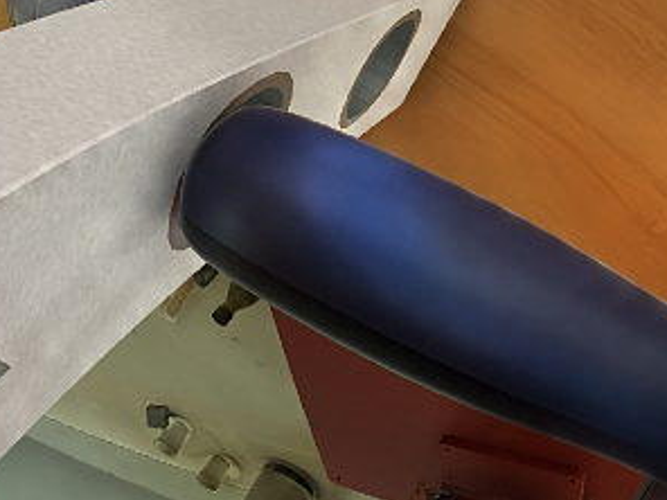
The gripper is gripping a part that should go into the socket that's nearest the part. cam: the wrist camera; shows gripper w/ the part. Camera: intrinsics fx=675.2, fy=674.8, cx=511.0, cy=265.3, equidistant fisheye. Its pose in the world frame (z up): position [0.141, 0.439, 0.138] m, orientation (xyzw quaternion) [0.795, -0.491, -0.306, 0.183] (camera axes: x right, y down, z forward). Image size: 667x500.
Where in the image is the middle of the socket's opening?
(231, 162)
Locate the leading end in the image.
(200, 163)
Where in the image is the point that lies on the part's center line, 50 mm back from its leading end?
(458, 294)
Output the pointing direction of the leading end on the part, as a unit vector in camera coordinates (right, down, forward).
[-0.89, -0.44, -0.11]
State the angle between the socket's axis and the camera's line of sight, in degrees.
71°
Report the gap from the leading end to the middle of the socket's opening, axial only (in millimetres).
1.6 mm
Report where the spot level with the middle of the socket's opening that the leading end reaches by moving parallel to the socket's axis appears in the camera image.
(193, 159)
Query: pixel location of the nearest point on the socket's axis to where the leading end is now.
(237, 166)
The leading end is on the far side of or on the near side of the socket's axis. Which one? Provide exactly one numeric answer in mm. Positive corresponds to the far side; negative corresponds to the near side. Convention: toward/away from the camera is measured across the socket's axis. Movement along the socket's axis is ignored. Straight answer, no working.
-18.2
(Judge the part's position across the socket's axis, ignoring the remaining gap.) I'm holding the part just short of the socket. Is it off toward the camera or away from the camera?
It's off toward the camera.
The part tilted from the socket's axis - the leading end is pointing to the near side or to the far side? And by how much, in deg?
0°
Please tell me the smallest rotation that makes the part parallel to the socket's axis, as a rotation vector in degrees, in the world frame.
[-5, 1, -4]
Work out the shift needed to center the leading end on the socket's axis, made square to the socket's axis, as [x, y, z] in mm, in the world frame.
[-11.1, 1.8, -14.8]
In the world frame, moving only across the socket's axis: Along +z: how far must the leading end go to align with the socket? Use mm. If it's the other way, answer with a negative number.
-14.8
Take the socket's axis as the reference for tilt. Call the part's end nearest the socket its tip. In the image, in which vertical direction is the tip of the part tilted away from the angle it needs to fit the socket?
Down
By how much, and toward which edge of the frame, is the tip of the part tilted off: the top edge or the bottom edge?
7° toward the bottom edge
